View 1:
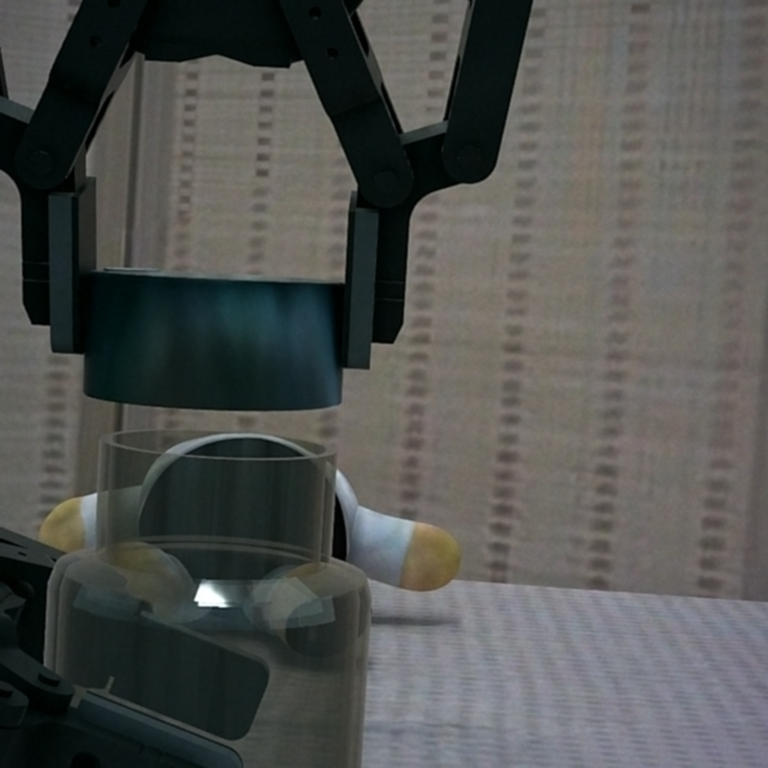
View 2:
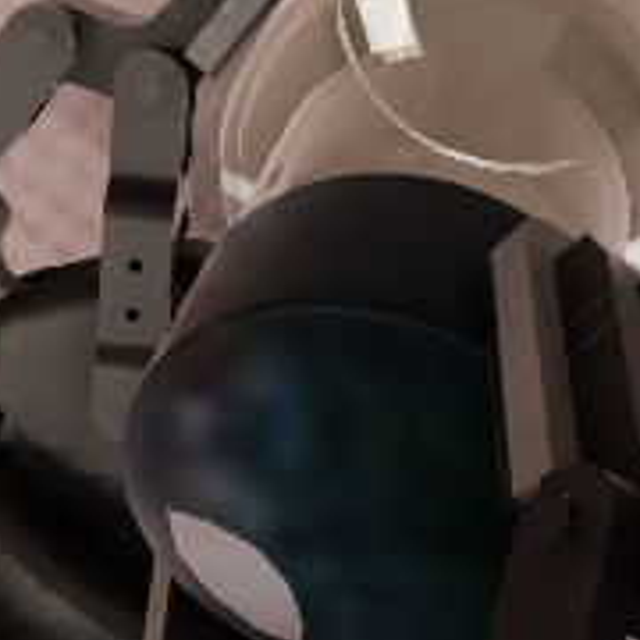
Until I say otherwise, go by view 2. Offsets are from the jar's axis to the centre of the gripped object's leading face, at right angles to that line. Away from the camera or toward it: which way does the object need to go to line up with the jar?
toward
